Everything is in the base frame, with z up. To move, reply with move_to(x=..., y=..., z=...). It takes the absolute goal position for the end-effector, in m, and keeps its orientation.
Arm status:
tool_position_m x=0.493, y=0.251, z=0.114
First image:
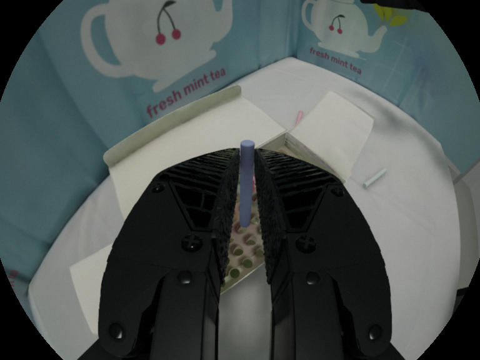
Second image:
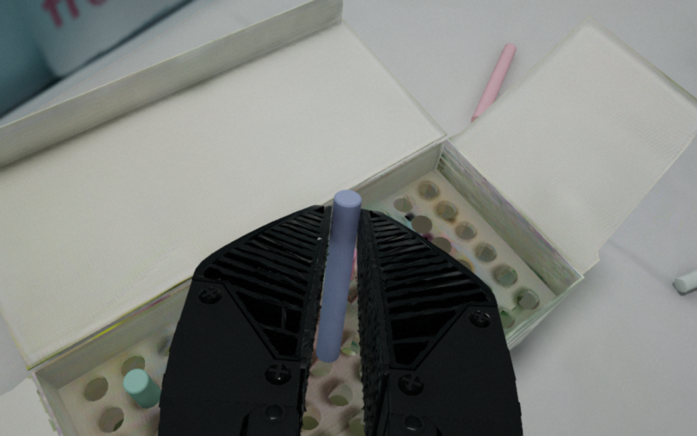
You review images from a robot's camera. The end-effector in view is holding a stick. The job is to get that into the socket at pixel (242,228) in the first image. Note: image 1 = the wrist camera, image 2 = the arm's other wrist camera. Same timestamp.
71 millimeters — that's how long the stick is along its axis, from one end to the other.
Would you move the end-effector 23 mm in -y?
move_to(x=0.493, y=0.228, z=0.114)
